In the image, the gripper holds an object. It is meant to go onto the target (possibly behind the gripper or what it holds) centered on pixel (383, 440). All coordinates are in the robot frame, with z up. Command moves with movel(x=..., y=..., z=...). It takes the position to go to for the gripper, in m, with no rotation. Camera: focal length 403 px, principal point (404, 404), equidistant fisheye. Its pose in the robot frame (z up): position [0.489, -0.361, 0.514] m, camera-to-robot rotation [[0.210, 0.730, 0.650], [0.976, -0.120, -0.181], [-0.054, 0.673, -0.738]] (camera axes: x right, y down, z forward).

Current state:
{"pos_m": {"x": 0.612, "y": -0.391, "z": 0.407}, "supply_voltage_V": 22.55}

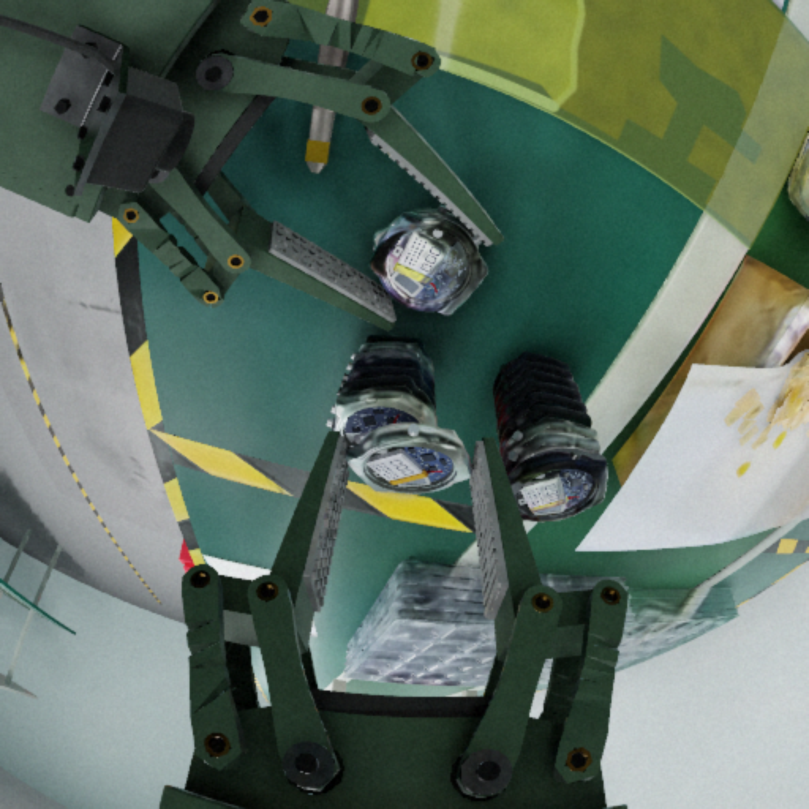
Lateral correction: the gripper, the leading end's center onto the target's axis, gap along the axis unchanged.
movel(x=0.609, y=-0.403, z=0.407)
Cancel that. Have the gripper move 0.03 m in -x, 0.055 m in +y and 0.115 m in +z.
movel(x=0.582, y=-0.336, z=0.522)
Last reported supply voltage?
22.55 V
